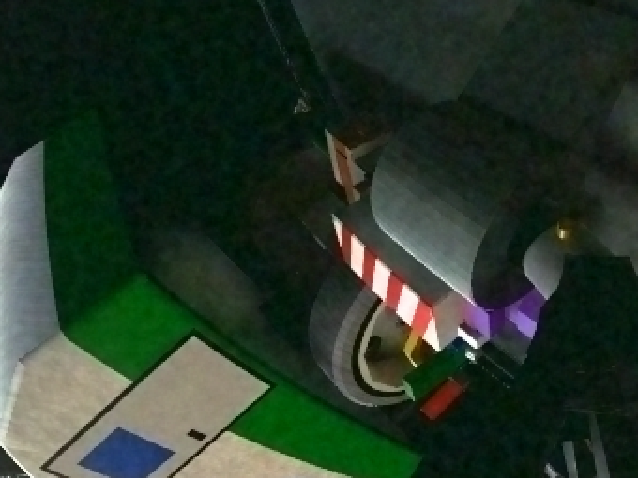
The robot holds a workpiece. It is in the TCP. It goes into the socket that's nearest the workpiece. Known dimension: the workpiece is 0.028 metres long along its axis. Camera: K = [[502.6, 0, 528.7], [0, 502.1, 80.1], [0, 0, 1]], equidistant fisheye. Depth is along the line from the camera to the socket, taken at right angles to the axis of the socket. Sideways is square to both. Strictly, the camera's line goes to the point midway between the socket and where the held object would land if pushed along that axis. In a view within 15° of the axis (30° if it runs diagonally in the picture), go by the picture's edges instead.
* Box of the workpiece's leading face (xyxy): [520, 217, 581, 273]
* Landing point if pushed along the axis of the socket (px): [534, 236]

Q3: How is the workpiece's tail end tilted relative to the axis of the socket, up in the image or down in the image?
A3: Down

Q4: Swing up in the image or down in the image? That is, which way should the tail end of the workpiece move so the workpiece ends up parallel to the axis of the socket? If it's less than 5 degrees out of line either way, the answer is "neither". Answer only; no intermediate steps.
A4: Up
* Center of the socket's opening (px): [534, 237]
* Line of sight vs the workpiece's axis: 62 degrees

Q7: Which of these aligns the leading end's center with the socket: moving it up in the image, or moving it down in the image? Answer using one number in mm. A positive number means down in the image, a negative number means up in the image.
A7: 0.3

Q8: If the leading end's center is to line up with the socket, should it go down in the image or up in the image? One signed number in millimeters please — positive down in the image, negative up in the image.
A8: 0.3
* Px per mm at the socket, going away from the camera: 1.6
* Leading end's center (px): [552, 246]

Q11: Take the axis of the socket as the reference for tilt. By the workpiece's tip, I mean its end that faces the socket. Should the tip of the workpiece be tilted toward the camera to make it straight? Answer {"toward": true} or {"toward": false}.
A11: {"toward": true}

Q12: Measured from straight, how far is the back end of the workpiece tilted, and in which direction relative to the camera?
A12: 6°, toward the camera
